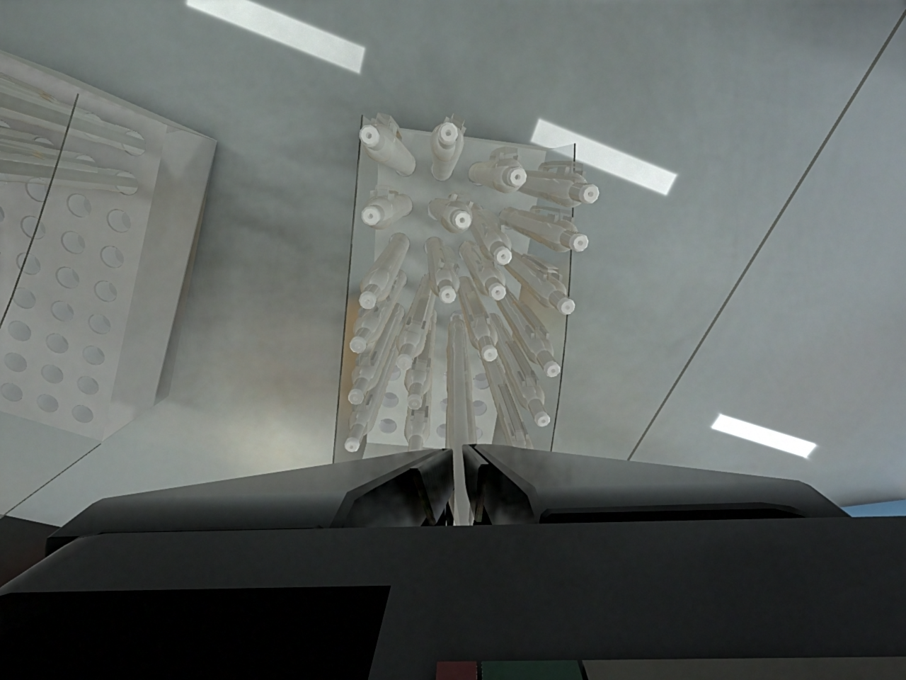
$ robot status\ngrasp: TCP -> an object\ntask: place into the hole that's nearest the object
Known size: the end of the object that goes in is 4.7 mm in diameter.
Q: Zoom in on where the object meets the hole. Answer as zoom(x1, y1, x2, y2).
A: zoom(380, 280, 480, 380)
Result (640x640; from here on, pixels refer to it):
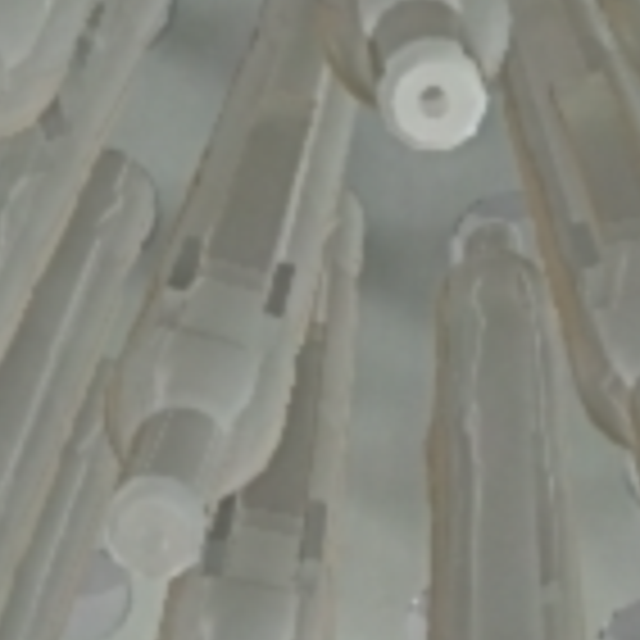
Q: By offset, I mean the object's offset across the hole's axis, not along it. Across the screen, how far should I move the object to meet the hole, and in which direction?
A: 1 mm to the right
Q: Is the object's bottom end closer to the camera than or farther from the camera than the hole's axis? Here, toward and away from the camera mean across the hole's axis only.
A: Closer
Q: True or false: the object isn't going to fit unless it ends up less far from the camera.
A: False
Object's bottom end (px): [493, 241]
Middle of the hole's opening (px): [512, 251]
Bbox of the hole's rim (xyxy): [454, 196, 570, 305]
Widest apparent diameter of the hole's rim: 116 px
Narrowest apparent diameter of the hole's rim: 108 px
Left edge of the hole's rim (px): [454, 257]
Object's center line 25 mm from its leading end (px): [497, 357]
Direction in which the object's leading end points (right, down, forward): [0.00, -0.39, 0.92]
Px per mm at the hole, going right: 12.2
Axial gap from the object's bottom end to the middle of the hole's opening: 2 mm
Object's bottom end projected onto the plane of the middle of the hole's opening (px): [493, 231]
